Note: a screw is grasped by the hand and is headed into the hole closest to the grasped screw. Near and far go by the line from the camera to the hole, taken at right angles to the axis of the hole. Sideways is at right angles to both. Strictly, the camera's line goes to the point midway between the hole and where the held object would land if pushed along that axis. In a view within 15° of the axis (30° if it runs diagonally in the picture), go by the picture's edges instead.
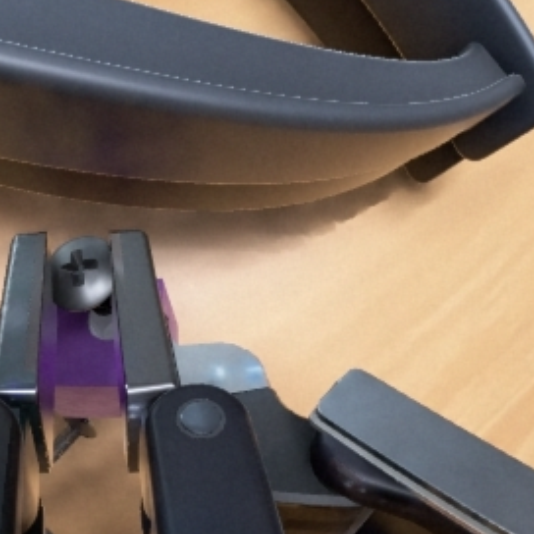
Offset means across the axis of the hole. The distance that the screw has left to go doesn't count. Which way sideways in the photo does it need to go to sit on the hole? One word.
left
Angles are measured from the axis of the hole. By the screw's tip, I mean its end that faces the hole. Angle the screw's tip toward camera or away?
toward
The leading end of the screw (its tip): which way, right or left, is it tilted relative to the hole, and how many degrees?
Right, 4.8°
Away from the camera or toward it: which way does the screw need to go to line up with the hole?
away
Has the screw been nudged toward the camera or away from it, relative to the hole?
Toward it
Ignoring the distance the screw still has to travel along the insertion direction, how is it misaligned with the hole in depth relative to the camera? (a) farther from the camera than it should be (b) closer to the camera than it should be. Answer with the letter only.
b
